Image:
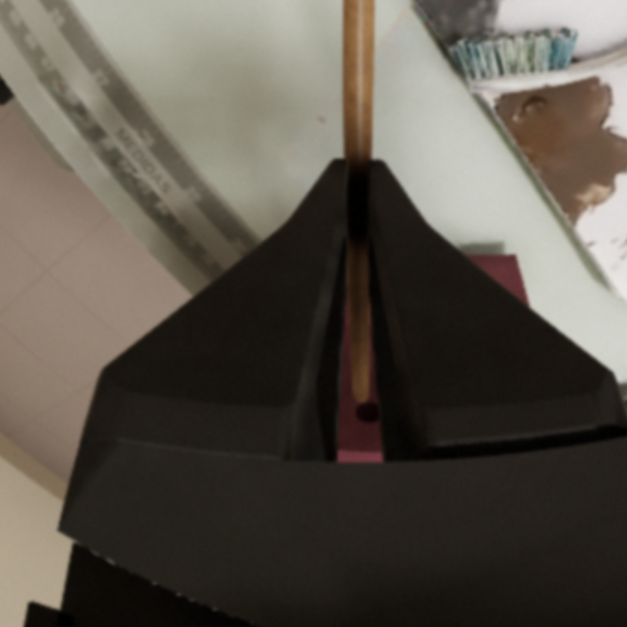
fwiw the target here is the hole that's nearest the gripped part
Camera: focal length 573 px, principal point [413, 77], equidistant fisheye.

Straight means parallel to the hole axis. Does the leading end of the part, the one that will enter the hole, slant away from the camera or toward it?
toward
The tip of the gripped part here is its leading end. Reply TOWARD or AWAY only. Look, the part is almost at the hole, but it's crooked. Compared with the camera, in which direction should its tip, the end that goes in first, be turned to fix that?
AWAY
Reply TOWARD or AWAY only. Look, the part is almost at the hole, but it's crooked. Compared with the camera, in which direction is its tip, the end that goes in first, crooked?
TOWARD
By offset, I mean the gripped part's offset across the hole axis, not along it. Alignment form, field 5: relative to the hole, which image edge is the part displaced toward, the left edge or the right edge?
Left edge
